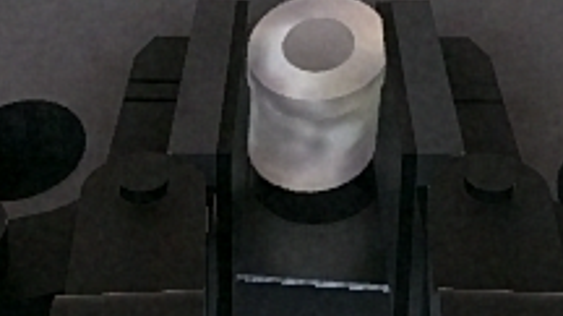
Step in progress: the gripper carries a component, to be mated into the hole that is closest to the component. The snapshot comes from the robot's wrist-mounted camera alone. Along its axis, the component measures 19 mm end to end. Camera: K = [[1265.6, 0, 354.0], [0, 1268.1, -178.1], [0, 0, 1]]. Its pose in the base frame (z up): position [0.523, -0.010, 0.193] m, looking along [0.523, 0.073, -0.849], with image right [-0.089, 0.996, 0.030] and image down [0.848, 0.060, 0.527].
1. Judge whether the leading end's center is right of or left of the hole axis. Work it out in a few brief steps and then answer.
Leading end at (309, 147), hole at (316, 169)
Gap along the axis ≈ 8.1 mm
Pushed straight in, it lands at (308, 191)
Its miss has a component of 7.8 px left
Scale that way ≈ 7.44 px/mm
Offset = 7.8 / 7.44 = 1.0 mm
=> left
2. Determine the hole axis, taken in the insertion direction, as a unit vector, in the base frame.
[1.00, 0.07, 0.00]
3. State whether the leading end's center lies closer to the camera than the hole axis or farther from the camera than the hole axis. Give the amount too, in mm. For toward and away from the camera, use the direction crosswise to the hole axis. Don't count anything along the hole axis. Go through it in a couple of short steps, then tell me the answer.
Leading end at (309, 147), hole at (316, 169)
Gap along the axis ≈ 8.1 mm
Pushed straight in, it lands at (308, 191)
Its miss has a component of 21.4 px closer to the camera
Scale that way ≈ 5.71 px/mm
Offset = 21.4 / 5.71 = 3.7 mm
=> closer, 3.7 mm
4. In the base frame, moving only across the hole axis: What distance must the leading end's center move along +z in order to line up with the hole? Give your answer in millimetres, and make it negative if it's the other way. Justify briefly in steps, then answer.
Move right ≈ 1.1 mm, along [-0.07, 1.00, 0.01]
Move farther from the camera ≈ 3.8 mm, along [0.00, 0.01, -1.00]
z: 1.1 × 0.01 + 3.8 × -1.0 = -3.8 mm
=> -3.8
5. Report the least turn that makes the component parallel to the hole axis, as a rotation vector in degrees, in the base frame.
[0, -2, 3]
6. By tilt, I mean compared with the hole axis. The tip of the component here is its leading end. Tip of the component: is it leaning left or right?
Left.
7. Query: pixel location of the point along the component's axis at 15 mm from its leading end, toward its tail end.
(315, 63)
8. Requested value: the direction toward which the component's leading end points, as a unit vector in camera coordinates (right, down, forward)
[-0.07, 0.83, 0.55]
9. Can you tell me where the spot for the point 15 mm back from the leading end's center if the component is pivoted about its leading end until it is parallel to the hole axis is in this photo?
(309, 60)
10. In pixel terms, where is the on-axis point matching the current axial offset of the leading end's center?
(317, 126)
